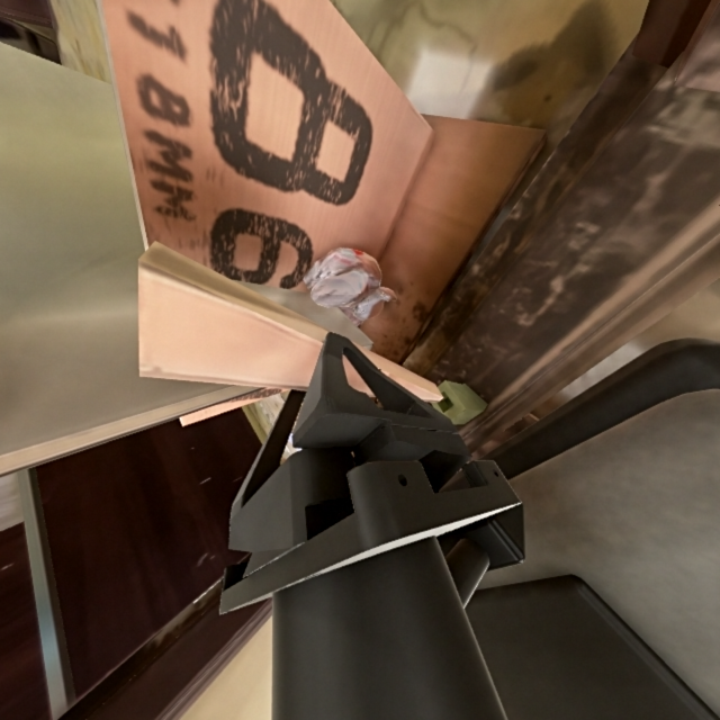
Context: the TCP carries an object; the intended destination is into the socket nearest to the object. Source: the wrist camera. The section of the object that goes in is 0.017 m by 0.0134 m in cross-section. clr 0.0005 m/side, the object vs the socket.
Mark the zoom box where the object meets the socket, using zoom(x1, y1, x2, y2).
zoom(390, 330, 510, 450)
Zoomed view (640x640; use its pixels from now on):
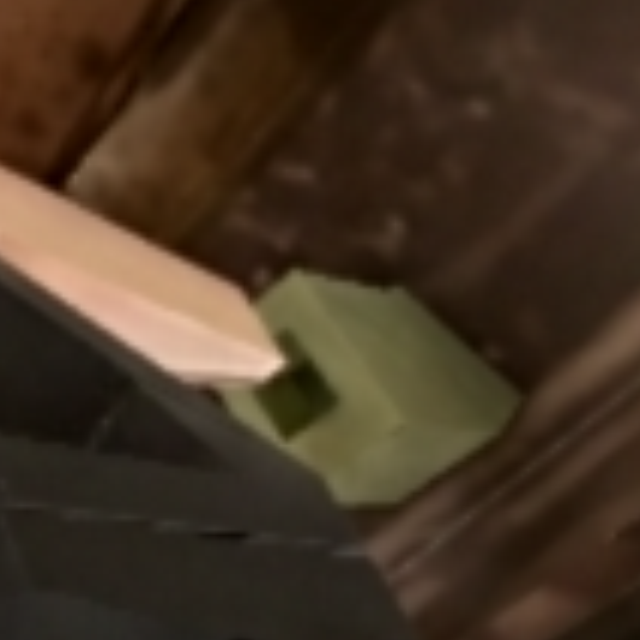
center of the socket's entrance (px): [286, 384]
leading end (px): [245, 338]
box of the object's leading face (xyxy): [207, 288, 287, 389]
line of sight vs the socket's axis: 29°
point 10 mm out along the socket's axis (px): [259, 381]
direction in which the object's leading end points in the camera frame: [0.78, 0.24, 0.58]
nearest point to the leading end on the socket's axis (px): [238, 379]
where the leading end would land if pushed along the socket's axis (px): [293, 345]

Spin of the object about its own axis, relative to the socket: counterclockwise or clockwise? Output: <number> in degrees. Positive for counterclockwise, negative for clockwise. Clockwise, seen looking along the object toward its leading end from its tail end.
0

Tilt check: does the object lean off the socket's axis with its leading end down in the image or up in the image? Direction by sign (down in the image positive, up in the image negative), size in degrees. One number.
4

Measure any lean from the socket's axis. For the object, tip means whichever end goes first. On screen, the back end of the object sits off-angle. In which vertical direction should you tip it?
Down

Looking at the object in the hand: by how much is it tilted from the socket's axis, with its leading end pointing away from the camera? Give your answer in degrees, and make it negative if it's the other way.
-3

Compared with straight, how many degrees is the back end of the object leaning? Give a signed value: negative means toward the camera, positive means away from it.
+3°

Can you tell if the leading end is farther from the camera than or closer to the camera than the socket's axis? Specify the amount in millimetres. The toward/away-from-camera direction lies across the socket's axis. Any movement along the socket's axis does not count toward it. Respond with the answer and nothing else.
0.7 mm closer
